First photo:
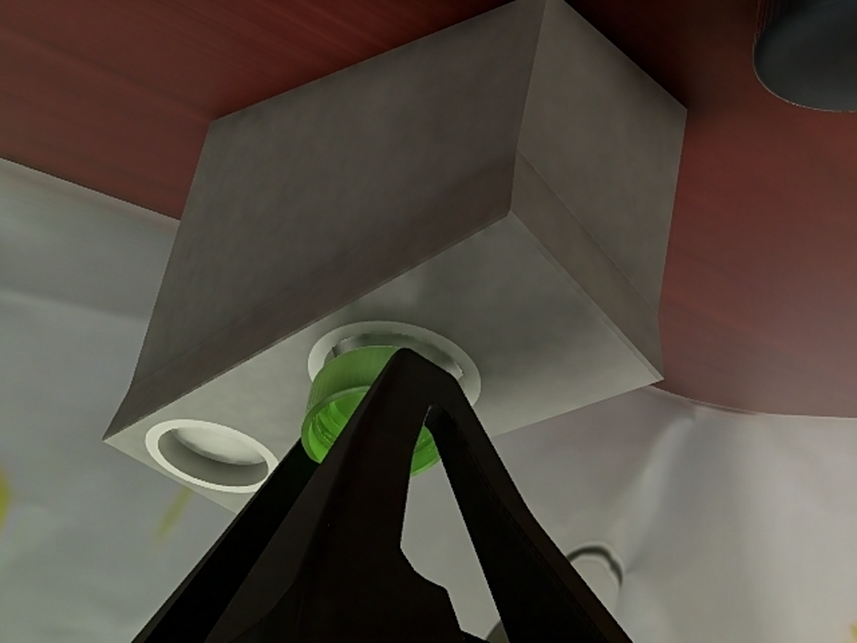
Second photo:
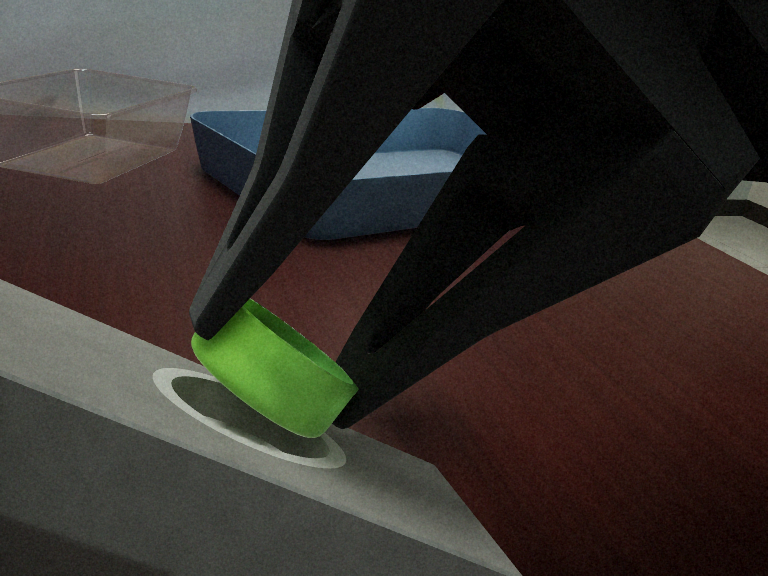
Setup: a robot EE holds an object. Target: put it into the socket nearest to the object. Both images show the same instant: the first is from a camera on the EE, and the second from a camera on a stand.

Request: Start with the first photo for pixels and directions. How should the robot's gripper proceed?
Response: Swing the object's rear end 7.7° to the left and 8.9° away from the viewer, pivoting on its leading end. Move the object 2 mm to the right. Then slide it straight in.
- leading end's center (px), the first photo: (379, 392)
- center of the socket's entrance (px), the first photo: (393, 379)
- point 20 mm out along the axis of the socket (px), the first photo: (375, 457)
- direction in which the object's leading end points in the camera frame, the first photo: [-0.02, -0.65, 0.76]
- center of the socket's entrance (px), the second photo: (252, 415)
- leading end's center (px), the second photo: (254, 390)
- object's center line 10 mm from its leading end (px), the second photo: (286, 349)
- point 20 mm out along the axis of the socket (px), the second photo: (299, 320)
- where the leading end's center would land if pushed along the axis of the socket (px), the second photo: (244, 410)
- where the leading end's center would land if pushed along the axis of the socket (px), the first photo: (383, 377)
